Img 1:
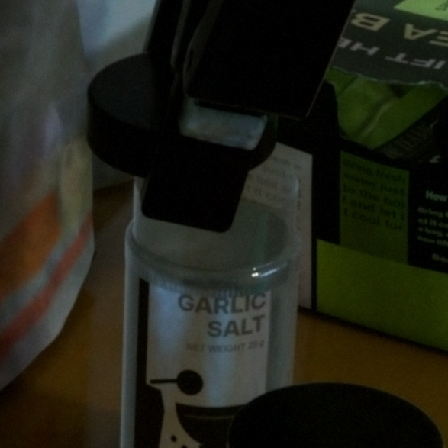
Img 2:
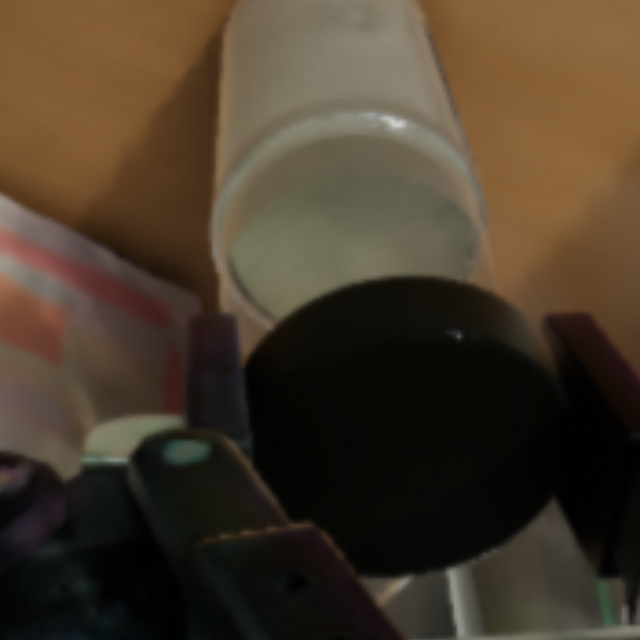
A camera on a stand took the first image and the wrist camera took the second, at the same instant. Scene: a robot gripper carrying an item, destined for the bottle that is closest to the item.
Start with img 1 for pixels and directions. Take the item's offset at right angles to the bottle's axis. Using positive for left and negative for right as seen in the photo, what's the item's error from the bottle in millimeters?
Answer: +9 mm

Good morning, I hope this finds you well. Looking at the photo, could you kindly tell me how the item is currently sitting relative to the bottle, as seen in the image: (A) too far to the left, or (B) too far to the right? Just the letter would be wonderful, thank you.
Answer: A

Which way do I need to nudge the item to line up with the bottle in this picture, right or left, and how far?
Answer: Right, 9 mm

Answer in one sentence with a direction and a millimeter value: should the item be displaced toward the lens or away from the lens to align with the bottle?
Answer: It should be displaced 6 mm away from the lens.
